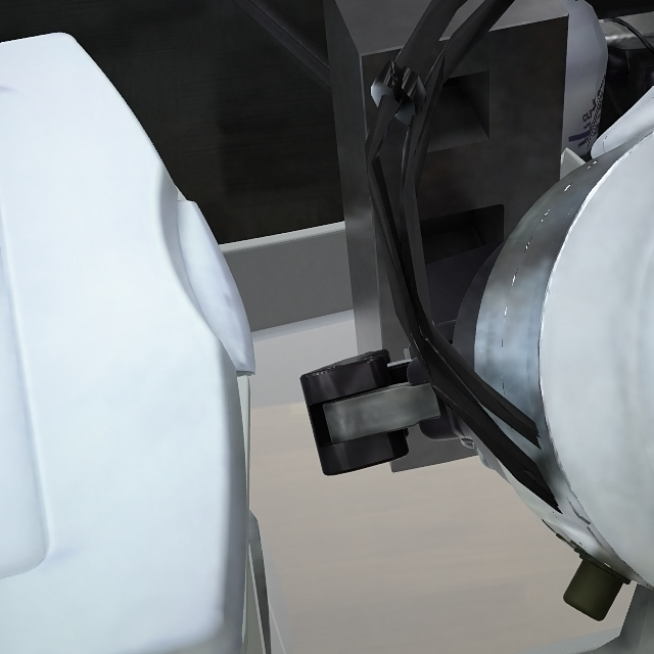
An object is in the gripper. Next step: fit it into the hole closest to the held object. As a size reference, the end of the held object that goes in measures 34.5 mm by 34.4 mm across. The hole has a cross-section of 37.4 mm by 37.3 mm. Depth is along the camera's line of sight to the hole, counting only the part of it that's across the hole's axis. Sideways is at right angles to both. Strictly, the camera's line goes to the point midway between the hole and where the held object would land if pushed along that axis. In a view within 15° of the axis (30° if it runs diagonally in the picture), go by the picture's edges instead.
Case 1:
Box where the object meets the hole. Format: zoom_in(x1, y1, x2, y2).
zoom_in(340, 150, 560, 370)
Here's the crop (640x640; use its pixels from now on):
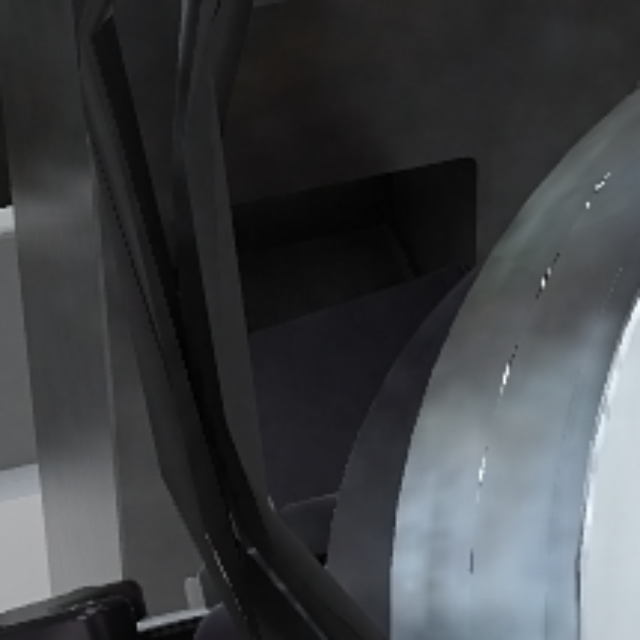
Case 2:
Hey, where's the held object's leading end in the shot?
(343, 385)
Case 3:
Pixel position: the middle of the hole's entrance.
(325, 307)
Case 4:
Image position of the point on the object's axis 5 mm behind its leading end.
(356, 417)
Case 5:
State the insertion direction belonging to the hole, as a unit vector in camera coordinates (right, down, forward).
[-0.21, -0.67, 0.71]
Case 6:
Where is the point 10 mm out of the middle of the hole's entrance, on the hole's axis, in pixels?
(349, 361)
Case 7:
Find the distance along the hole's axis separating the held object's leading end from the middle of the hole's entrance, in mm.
6.1
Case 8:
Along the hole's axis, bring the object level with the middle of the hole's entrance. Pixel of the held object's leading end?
(328, 352)
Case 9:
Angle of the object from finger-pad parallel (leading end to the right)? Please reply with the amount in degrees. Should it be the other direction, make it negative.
0
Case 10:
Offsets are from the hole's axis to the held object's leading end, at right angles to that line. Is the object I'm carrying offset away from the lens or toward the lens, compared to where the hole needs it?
It's offset away from the lens.
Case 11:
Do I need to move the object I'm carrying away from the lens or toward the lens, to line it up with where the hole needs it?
I need to move it toward the lens.
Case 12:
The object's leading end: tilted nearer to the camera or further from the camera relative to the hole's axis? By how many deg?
10 degrees nearer
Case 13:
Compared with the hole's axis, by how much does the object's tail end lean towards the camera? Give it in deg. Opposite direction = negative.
-10
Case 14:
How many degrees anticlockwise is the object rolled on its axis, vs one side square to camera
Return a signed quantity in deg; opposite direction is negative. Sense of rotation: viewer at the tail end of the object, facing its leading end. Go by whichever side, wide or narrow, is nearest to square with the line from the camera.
-7
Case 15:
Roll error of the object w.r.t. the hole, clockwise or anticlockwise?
Anticlockwise
